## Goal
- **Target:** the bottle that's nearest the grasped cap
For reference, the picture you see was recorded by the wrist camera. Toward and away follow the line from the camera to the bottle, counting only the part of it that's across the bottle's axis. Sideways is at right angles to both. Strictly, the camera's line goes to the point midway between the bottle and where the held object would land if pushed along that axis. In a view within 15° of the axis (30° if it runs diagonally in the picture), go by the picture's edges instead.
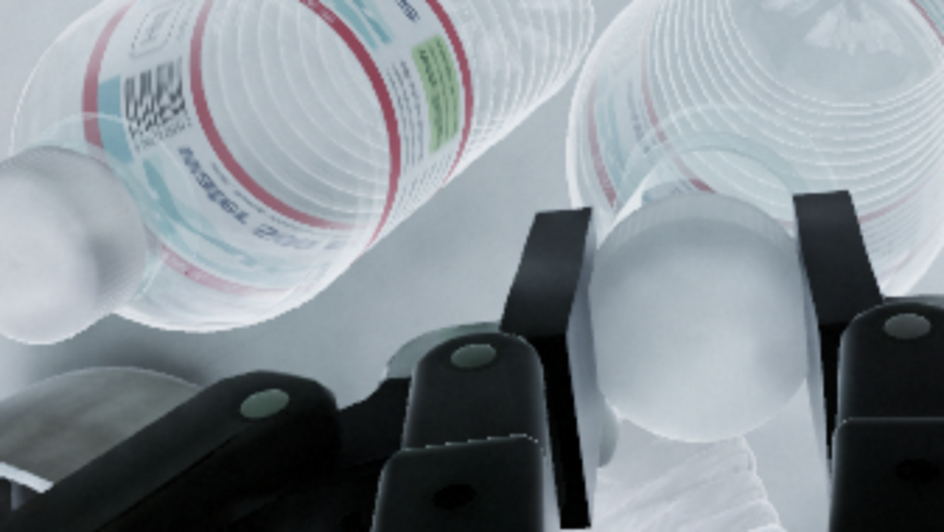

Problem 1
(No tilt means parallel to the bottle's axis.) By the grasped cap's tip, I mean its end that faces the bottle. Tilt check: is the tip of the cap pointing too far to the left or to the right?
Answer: left
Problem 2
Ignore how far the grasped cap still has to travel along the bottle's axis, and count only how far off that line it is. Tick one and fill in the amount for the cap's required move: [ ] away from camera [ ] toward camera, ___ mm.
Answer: Toward camera, 1 mm
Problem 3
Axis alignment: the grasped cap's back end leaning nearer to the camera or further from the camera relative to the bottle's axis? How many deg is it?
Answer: Nearer, 10.3°
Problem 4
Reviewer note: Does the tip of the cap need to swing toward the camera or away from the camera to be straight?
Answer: The tip needs to swing 10.3° toward the camera.
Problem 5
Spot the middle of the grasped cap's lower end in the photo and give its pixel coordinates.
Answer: (698, 301)
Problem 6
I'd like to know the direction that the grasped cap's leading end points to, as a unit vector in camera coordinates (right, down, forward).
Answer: [0.03, -0.19, 0.98]
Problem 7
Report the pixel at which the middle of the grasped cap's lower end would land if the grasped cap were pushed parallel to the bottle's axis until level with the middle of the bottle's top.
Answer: (724, 251)
